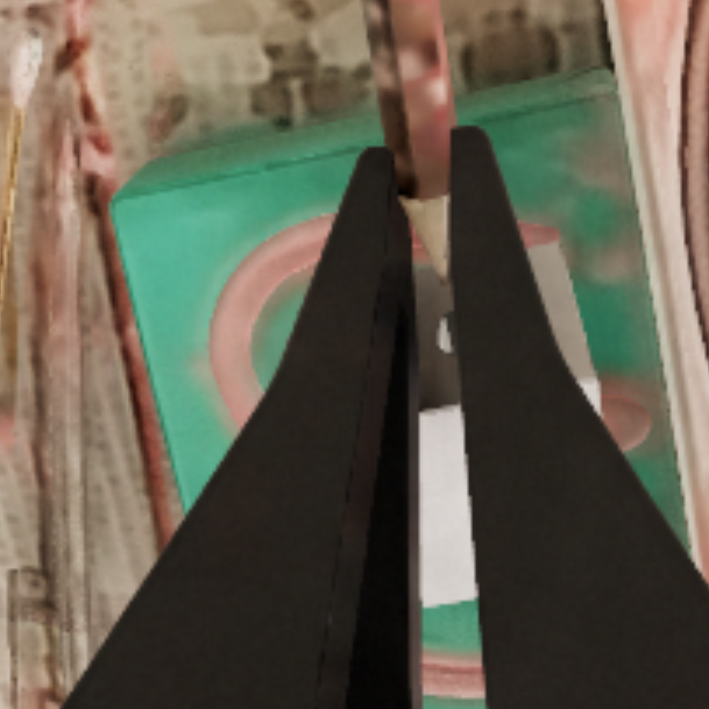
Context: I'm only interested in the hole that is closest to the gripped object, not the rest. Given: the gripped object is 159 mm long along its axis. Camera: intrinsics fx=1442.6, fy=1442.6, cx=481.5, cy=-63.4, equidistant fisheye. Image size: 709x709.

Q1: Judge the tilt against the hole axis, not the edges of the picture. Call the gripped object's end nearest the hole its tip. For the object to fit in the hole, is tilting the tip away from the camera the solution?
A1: Yes
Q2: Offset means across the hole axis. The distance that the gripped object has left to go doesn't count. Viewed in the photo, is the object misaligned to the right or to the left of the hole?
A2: Left
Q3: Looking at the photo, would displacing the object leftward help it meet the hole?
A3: No
